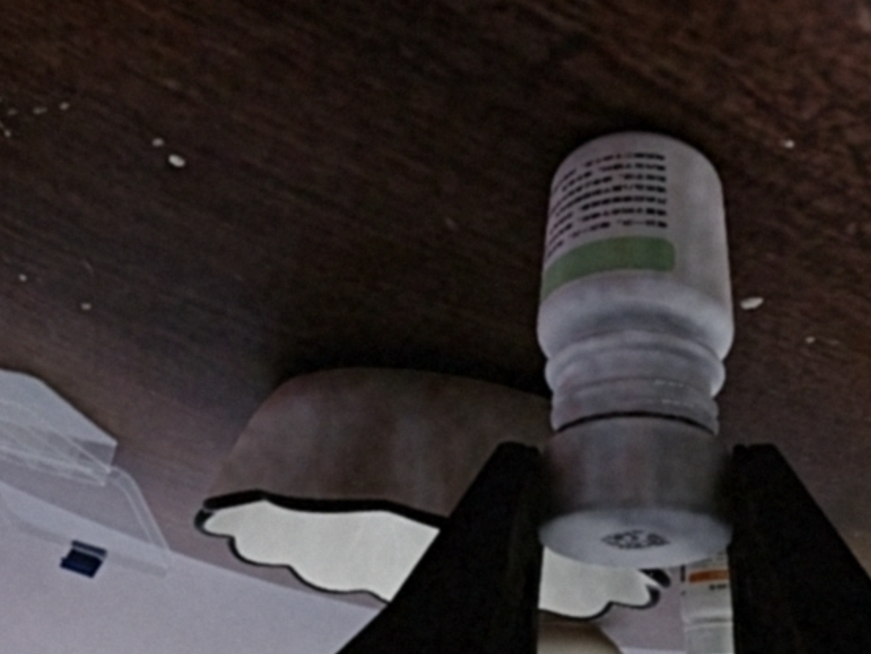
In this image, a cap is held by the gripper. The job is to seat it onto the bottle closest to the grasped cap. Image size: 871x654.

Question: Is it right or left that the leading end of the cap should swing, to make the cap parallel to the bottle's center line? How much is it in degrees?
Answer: Right, 0.2 degrees
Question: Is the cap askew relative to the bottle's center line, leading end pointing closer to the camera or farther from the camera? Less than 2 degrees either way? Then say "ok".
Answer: Farther
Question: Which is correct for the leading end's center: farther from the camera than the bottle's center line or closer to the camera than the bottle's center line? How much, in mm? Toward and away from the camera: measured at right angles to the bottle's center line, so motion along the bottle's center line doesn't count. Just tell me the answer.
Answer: 0 mm
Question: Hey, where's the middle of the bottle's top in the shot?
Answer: [634, 448]
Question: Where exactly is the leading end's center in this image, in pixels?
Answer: [635, 461]
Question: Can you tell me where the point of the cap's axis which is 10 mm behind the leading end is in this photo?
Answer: [635, 528]
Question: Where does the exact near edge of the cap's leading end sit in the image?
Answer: [635, 415]
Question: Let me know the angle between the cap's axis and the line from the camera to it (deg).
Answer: 64.3 degrees
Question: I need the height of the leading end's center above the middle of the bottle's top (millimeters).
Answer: 2 mm
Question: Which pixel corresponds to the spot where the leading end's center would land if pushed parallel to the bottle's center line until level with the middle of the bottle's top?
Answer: [635, 447]
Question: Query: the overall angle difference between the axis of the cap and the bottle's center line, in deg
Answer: 5.1 degrees
